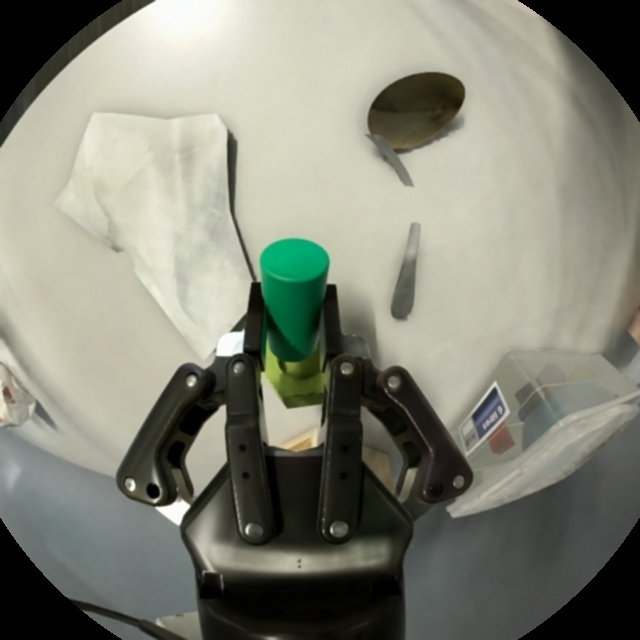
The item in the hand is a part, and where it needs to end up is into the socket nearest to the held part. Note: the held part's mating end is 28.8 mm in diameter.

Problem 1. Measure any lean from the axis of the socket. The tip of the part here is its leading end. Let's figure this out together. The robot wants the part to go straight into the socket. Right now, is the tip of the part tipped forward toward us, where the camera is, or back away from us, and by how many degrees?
Forward toward us, 3.6 degrees.

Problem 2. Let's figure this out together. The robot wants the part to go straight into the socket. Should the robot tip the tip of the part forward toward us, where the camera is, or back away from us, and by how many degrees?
Back away from us, 3.6 degrees.

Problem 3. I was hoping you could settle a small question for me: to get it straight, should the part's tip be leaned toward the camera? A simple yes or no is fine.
No

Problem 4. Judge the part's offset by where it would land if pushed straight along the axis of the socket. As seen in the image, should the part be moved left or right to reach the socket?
Right

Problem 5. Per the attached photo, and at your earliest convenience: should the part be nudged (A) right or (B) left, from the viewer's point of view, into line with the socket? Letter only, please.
A

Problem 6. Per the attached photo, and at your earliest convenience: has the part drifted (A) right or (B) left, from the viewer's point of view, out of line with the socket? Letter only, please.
B

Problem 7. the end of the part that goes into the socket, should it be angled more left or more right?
right

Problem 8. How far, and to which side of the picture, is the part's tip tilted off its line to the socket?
6.2° to the left

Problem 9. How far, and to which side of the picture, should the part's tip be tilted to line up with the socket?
6.2° to the right
